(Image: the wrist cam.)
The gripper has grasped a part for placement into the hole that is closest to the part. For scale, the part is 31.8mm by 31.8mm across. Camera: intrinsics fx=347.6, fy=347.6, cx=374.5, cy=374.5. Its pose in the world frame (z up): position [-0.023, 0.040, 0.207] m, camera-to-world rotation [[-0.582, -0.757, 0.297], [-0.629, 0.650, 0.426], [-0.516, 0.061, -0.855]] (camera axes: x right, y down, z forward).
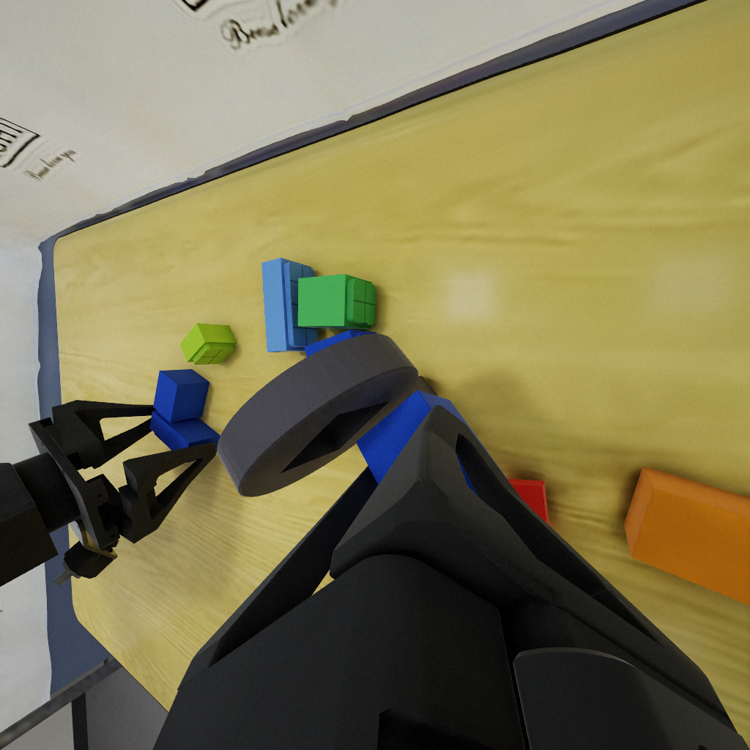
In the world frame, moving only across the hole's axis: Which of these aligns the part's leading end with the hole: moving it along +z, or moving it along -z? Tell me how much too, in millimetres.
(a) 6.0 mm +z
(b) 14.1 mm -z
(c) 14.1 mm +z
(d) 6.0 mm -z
c
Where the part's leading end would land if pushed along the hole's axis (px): (388, 398)

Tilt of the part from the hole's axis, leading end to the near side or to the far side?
Far side

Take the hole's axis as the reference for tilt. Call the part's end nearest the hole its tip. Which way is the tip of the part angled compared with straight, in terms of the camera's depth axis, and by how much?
Away from the camera, 9.9°

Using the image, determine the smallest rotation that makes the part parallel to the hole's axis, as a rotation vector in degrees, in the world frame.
[0, -11, 0]
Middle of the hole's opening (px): (337, 435)

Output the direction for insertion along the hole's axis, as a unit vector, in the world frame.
[1.00, 0.00, 0.00]
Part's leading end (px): (405, 419)
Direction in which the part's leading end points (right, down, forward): [-0.47, -0.75, 0.46]

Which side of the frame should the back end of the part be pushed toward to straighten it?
Right
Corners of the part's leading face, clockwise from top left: (355, 442), (417, 389), (450, 399), (396, 443)

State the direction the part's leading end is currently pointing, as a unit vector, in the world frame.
[0.98, 0.01, -0.20]
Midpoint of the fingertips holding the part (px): (416, 445)

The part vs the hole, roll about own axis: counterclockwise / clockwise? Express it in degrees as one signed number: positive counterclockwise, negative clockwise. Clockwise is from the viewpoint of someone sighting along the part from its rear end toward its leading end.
-7.4

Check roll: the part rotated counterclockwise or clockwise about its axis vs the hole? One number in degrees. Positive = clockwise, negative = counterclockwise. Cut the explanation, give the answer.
7.4
